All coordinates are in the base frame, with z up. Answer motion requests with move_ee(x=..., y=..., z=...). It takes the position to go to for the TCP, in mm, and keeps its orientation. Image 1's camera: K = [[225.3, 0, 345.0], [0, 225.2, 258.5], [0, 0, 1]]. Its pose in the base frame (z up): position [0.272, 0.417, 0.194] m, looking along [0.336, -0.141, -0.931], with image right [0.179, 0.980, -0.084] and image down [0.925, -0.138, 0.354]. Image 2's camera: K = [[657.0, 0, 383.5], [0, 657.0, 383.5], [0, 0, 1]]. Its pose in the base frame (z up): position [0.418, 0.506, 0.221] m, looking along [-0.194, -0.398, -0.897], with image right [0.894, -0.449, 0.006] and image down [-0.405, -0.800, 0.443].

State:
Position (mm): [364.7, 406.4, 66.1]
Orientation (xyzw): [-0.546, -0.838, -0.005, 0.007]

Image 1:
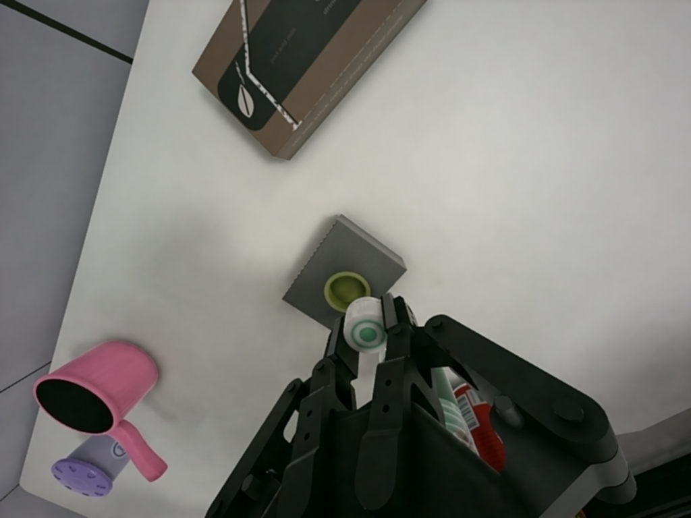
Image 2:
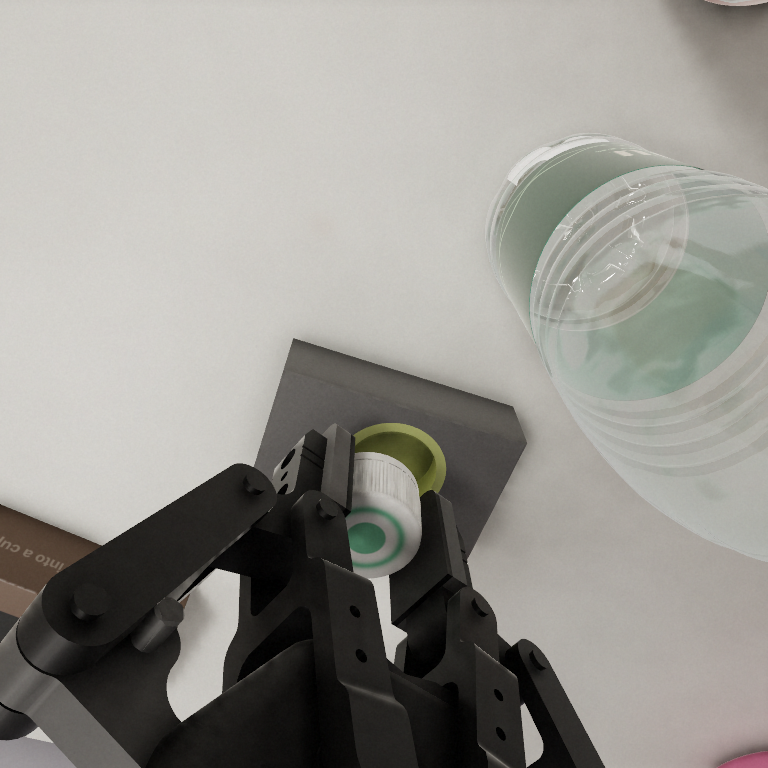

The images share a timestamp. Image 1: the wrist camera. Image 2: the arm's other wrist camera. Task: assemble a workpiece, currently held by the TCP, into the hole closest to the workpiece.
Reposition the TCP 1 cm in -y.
move_ee(x=364.7, y=396.4, z=66.1)
